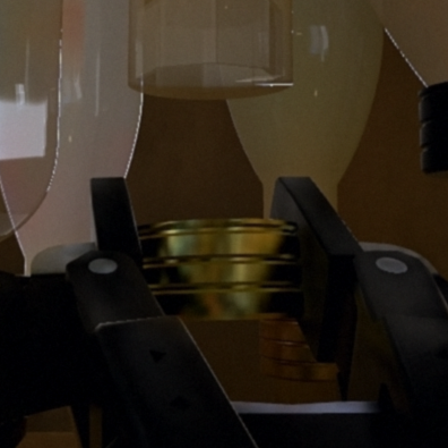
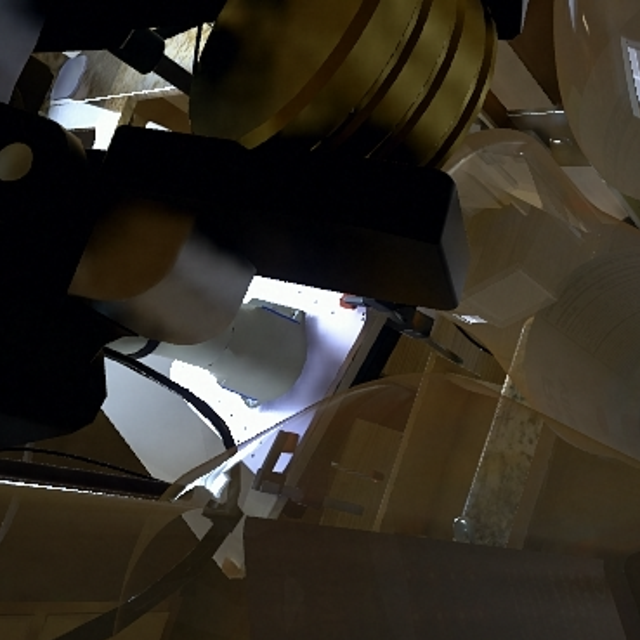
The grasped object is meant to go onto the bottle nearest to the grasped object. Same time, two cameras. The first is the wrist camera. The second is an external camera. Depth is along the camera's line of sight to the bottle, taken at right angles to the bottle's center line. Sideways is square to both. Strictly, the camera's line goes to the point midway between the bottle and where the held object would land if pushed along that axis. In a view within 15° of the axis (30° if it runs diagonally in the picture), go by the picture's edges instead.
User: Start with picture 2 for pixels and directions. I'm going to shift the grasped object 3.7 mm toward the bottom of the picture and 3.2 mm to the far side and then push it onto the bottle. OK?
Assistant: No. Swing the grasped object's rear end 5 degrees to the near side, pivoting on its leading end. Then make that move, and push it straight on.
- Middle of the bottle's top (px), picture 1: (208, 84)
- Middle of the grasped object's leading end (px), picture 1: (209, 227)
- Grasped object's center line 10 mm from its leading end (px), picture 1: (212, 278)
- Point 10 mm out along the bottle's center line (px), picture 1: (208, 134)
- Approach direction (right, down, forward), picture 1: [0.03, -0.99, 0.14]
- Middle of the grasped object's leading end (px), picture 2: (385, 109)
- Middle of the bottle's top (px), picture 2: (467, 216)
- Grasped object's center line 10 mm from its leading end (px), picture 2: (328, 58)
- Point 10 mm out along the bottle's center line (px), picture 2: (433, 187)
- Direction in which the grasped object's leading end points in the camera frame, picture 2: [0.63, 0.34, 0.70]
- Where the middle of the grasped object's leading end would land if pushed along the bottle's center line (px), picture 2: (493, 208)
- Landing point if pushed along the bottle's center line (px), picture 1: (209, 89)
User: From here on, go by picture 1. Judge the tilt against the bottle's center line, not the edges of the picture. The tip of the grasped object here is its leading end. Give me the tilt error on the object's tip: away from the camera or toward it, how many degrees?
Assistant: Away from the camera, 4°
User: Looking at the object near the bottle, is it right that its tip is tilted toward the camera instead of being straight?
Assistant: No
